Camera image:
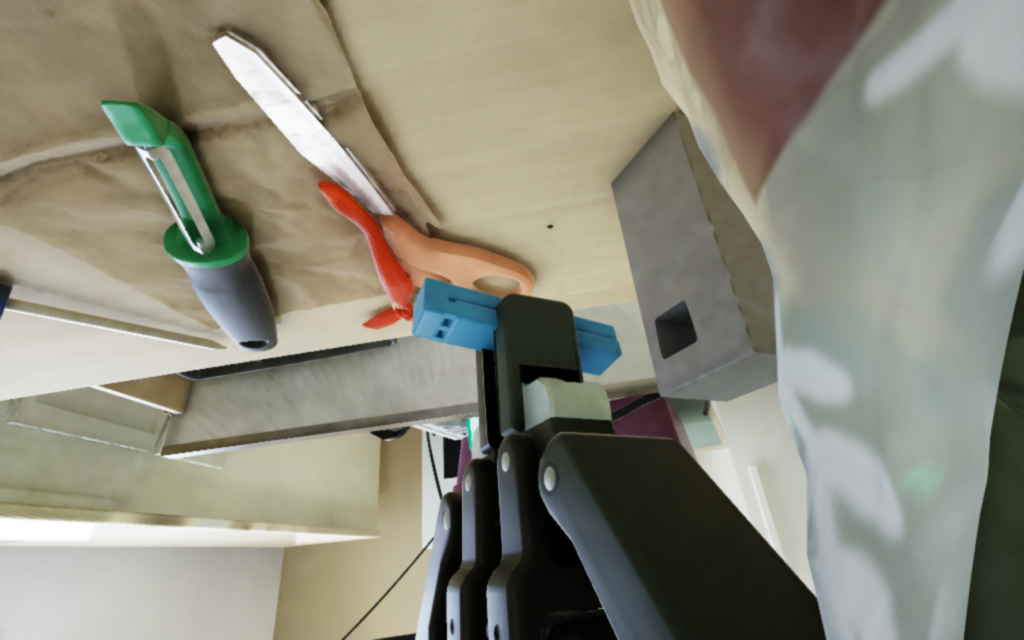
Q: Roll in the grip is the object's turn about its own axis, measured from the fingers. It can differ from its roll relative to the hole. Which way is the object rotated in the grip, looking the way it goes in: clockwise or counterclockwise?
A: counterclockwise
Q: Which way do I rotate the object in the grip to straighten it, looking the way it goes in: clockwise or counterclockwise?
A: clockwise
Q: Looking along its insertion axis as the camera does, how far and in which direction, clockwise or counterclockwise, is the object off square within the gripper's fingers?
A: It's 10.8° counterclockwise off square in the fingers.
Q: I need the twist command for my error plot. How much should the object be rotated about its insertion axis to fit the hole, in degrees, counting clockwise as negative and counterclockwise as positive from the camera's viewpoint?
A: -11.7°
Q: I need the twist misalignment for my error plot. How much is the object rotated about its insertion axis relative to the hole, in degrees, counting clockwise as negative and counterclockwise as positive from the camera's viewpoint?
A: 11.7°
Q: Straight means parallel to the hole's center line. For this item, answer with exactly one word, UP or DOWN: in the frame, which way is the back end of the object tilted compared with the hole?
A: UP
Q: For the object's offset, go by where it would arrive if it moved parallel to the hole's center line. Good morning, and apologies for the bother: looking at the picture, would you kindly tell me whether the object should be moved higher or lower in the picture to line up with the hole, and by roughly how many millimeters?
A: Higher, by 9.7 mm
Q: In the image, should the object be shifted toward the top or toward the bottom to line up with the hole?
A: Toward the top
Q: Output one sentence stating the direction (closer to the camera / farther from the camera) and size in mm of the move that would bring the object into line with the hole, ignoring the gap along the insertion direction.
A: Move it 7.2 mm farther from the camera.
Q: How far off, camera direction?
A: 7.2 mm too close to the camera.
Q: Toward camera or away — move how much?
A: 7.2 mm away from the camera.
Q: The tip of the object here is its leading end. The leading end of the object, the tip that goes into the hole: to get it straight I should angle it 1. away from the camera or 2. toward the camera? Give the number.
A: 1
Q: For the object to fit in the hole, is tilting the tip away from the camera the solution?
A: Yes
